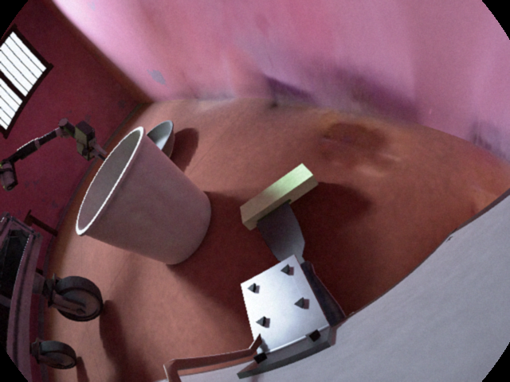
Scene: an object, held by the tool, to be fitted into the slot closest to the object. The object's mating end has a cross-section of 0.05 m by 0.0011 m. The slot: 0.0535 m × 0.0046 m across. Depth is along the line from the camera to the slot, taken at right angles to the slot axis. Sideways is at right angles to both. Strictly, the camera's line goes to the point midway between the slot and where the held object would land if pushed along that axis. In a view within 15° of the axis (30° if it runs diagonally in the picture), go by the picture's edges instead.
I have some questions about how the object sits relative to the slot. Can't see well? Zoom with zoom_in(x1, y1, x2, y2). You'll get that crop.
zoom_in(220, 190, 320, 290)
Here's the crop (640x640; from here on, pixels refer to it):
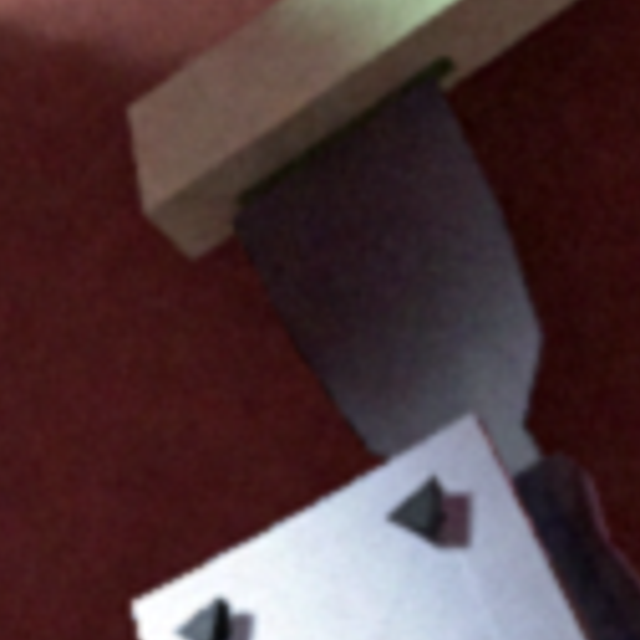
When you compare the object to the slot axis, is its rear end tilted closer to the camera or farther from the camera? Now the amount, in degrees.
Farther, 4 deg
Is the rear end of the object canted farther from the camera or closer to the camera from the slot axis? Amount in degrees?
Farther, 4 deg
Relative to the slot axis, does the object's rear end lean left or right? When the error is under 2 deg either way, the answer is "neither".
Right
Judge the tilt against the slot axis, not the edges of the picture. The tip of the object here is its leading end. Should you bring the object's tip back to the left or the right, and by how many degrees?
The right, 4°
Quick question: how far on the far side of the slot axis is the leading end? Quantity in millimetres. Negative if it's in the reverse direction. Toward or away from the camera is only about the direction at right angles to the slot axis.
-1.2
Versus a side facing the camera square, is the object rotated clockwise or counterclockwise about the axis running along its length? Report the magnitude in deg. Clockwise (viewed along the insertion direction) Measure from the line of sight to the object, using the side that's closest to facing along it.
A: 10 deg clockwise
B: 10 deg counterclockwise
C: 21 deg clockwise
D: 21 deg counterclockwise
B
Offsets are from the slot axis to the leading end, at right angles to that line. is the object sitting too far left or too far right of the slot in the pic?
too far left
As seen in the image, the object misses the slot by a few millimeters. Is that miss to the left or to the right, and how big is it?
To the left, 3.3 mm
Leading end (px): x=332, y=149
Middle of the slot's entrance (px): x=343, y=135
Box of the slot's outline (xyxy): [230, 52, 458, 213]
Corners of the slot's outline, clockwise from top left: x=230, y=200, x=447, y=52, x=458, y=67, x=243, y=213
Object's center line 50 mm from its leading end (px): x=417, y=319
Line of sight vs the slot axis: 36 deg
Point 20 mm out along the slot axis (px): x=366, y=193
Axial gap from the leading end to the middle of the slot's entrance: 4.8 mm
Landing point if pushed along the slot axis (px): x=327, y=136
